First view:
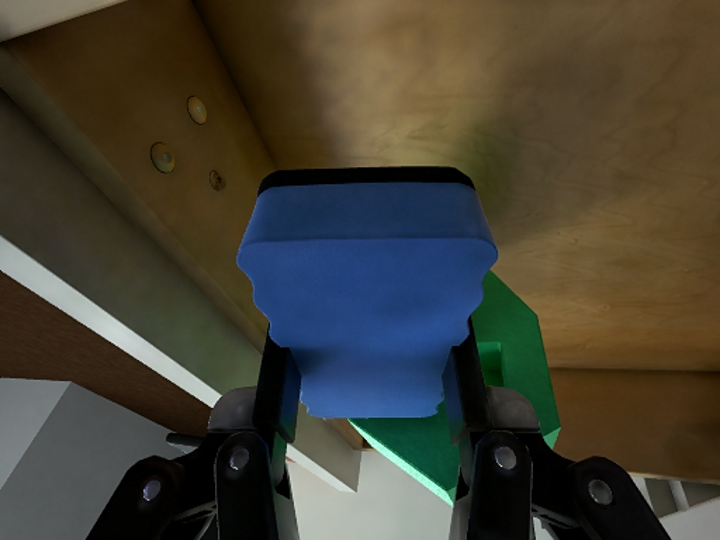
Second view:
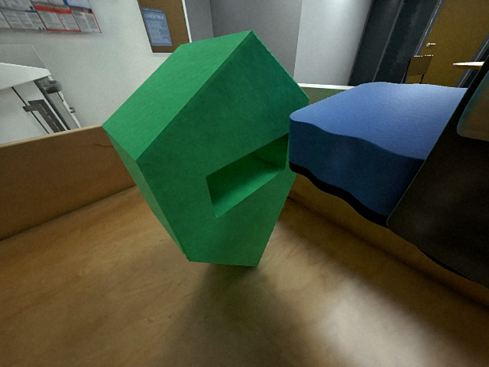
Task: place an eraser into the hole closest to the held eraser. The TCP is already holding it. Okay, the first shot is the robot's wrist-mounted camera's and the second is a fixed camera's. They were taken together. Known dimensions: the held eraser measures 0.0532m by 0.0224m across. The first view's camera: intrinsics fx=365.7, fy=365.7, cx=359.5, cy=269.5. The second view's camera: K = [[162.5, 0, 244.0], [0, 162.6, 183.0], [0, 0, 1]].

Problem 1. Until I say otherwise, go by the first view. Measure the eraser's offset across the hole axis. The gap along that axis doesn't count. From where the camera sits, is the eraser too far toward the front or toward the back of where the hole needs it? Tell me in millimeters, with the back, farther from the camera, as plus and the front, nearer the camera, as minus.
-5.5 mm

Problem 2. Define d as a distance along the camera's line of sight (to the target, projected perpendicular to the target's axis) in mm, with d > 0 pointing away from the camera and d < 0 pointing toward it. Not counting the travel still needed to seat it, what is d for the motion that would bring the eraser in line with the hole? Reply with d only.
5.5

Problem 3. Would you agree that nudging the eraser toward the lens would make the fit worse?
Yes

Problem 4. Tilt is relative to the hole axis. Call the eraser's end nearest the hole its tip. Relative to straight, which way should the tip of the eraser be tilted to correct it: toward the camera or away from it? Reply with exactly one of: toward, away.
toward

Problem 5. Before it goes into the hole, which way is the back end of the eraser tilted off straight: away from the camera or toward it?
The back end is tilted 6° toward the camera.

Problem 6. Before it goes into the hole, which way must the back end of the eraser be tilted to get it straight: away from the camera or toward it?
The back end must be tilted 6° away from the camera.

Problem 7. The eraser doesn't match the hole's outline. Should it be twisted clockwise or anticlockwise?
clockwise

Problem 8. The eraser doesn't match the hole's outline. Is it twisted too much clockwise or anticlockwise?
anticlockwise

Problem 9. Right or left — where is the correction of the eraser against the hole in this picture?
Right

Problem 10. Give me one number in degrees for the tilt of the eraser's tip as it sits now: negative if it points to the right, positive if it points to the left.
+13°

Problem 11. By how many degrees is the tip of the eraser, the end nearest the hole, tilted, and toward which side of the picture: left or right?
13° to the left
